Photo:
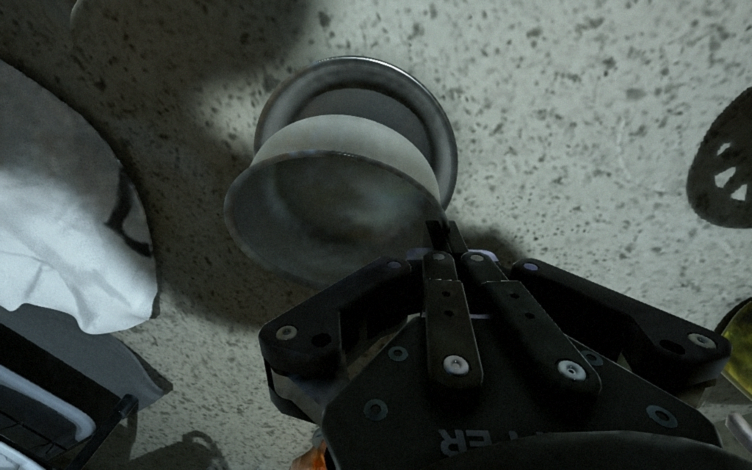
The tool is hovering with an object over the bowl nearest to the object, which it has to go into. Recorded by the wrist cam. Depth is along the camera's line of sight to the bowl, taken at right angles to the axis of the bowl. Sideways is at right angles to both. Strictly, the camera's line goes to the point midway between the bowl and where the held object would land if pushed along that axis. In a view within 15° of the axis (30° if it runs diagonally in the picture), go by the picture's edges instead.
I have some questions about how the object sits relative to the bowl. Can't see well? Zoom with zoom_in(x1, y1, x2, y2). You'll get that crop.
zoom_in(150, 0, 550, 400)
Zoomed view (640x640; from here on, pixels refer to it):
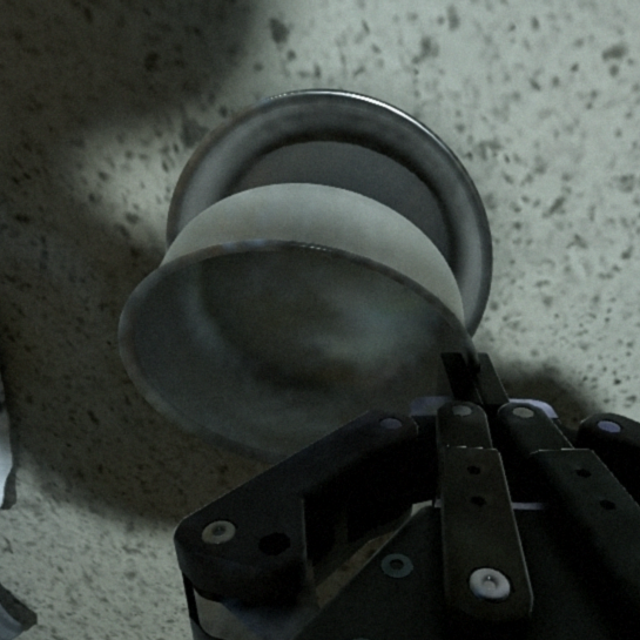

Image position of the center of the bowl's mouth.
[325, 276]

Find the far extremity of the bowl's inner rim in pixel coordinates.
[269, 392]

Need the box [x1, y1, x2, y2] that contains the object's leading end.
[191, 183, 441, 374]

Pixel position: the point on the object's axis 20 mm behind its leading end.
[310, 336]

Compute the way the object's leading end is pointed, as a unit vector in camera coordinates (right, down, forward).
[0.07, -0.78, 0.62]

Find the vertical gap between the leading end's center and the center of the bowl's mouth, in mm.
23.6 mm

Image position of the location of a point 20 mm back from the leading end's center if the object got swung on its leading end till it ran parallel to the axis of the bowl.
[307, 317]

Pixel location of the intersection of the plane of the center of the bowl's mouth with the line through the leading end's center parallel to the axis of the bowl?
[327, 276]

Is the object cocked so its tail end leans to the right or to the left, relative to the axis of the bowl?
right

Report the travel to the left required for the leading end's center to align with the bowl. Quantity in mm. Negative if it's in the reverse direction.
0.6

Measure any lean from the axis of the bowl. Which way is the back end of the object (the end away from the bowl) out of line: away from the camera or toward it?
Away from the camera

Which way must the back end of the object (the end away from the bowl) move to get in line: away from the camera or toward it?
Toward it
